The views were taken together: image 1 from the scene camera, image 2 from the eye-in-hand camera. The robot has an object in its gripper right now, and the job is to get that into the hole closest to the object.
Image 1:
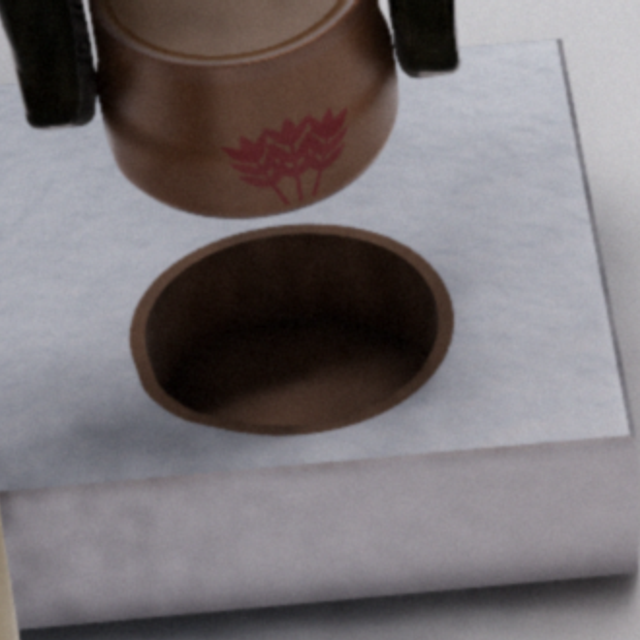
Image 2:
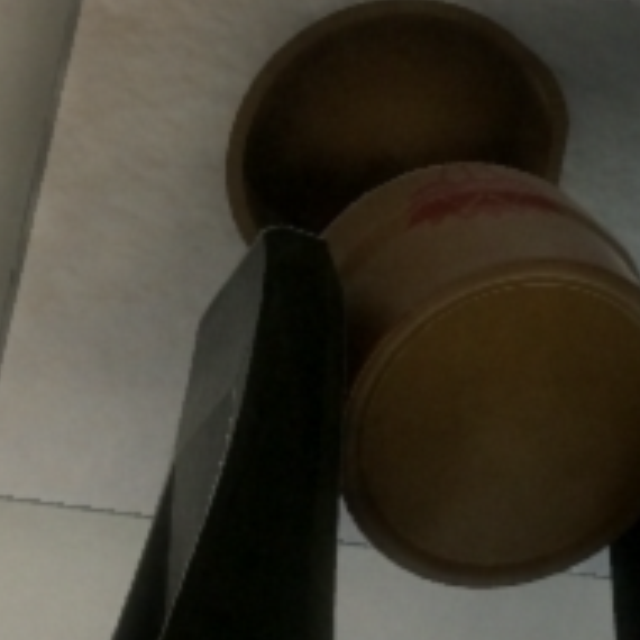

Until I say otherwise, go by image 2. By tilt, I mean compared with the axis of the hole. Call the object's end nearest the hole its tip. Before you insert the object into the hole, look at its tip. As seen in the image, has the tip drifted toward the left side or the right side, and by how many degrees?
The left side, 5 degrees
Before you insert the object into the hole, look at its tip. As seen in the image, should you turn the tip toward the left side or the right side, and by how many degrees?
The right side, 5 degrees
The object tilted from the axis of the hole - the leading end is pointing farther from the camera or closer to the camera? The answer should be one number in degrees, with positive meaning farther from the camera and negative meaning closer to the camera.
1
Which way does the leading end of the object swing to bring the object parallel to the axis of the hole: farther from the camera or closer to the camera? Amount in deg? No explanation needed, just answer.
closer, 1°
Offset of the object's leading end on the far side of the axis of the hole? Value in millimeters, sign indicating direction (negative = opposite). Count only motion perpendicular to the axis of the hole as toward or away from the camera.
5.3
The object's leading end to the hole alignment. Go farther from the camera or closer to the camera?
closer
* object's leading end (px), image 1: [253, 121]
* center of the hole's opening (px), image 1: [290, 327]
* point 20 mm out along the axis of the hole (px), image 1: [278, 193]
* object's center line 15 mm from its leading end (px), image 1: [236, 22]
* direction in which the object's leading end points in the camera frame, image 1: [0.06, 0.66, 0.75]
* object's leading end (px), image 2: [450, 319]
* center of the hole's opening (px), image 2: [401, 162]
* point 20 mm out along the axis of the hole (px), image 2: [432, 240]
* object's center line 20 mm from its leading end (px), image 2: [513, 419]
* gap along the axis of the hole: 26.7 mm
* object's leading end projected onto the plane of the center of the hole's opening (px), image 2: [406, 205]
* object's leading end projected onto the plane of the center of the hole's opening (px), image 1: [269, 301]
